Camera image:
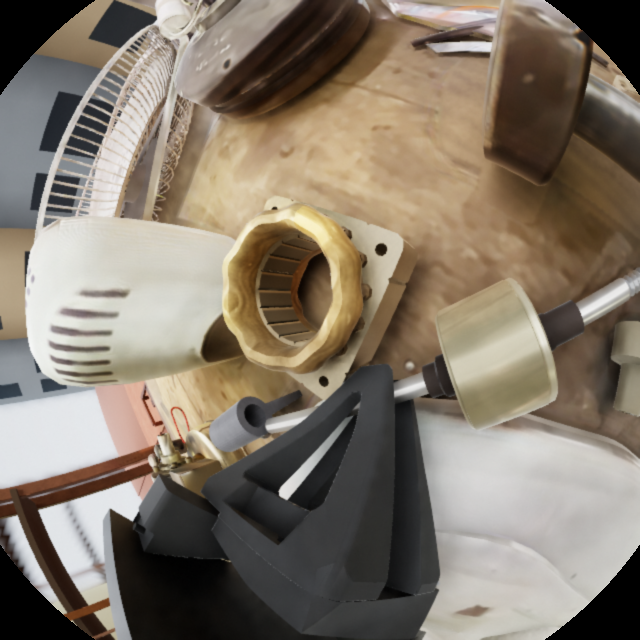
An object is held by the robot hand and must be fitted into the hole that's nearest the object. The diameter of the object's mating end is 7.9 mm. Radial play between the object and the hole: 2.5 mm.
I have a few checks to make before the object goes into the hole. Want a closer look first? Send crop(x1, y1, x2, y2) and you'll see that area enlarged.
crop(220, 370, 320, 470)
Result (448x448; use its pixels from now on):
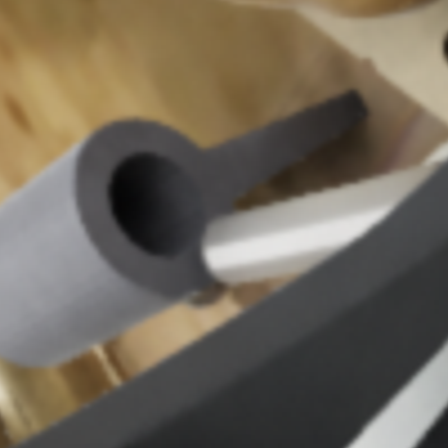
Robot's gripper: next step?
Swing the object's tail end 11.5° toward the top of the picture, pivoting on its leading end. Move the object 8.5 mm toward the top of the picture and 3.3 mm to the near side. Then slide it straight in.
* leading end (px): (222, 251)
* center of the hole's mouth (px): (158, 204)
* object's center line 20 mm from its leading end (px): (346, 224)
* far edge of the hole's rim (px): (195, 183)
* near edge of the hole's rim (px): (119, 226)
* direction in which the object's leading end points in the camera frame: [-0.76, 0.40, 0.51]
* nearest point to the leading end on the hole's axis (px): (164, 200)
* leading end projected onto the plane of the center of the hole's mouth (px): (216, 255)
